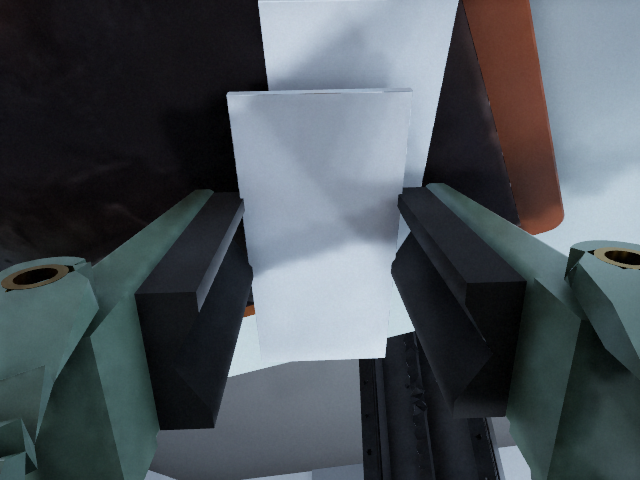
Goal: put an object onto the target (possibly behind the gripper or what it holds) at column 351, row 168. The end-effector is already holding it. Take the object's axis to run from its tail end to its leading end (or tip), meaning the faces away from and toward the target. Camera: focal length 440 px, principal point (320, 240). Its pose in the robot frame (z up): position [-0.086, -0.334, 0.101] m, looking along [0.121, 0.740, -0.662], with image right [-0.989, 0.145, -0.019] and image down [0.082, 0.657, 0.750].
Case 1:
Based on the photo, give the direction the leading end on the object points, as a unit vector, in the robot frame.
[0.09, 0.23, -0.97]
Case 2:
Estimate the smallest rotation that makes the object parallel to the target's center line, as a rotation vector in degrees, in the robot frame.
[-13, 5, 0]
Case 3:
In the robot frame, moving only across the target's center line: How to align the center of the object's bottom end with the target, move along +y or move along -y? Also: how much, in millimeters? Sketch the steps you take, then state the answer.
Move right ≈ 7.1 mm, along [-0.99, 0.11, 0.00]
Move farther from the camera ≈ -13.0 mm, along [0.11, 0.99, 0.00]
y: 7.1 × 0.11 + -13.0 × 0.99 = -12.1 mm
=> 12.1 mm -y
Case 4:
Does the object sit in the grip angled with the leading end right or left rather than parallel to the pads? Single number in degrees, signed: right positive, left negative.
0
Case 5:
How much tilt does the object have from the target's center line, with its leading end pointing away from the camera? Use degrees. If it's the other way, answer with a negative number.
14
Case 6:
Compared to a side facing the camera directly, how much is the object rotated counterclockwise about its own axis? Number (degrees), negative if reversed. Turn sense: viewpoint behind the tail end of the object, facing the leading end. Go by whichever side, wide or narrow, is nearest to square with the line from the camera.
-3
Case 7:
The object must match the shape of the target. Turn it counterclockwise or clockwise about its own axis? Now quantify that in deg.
1 degree counterclockwise
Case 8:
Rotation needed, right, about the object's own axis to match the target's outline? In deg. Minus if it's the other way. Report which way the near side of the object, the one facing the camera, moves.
-1
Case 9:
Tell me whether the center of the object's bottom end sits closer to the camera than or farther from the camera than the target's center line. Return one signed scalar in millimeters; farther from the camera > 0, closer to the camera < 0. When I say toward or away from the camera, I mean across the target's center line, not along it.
13.0
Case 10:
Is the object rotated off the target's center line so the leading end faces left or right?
Left
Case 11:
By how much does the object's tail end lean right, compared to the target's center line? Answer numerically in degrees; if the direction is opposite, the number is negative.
4
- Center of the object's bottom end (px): (321, 248)
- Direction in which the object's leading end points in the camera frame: [-0.04, -0.57, 0.82]
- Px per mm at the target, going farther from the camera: 3.3
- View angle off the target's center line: 39 degrees
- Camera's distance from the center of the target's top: 10.6 cm
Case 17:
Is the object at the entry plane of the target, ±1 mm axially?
No
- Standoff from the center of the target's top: 13.9 mm
